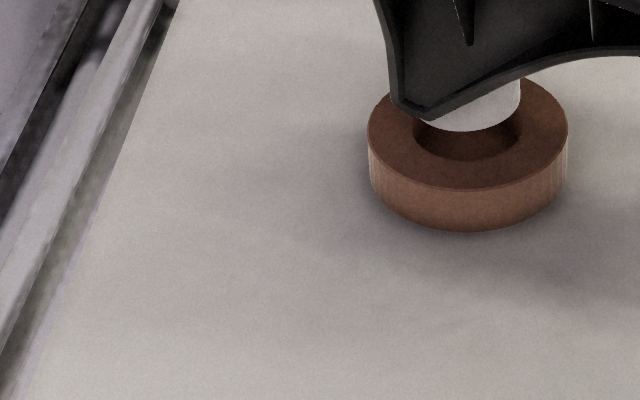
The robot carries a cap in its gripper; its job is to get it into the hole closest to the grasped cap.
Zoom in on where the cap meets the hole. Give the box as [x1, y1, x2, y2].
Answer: [390, 0, 590, 200]
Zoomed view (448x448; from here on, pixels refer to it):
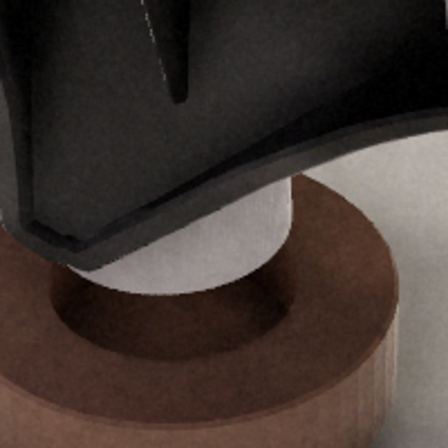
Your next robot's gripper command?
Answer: Swing the cap's top 2.5° right, pivoting on its lower end. Shift the cap 4.5 mm toward the camera. Then guide it straight in.
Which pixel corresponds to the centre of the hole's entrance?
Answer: (172, 281)
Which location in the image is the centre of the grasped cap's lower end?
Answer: (170, 222)
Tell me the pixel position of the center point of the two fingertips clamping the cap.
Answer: (180, 195)
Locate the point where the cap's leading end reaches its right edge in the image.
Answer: (292, 215)
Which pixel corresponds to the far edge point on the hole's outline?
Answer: (170, 205)
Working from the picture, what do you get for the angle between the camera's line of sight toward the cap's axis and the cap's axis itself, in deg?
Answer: 53.9
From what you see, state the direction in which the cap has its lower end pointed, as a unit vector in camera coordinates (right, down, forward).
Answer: [0.11, 0.77, 0.63]
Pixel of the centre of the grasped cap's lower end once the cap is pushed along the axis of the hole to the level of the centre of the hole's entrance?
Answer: (171, 259)
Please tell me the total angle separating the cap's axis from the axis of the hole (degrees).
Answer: 2.8
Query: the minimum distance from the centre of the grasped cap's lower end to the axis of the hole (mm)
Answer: 4.5
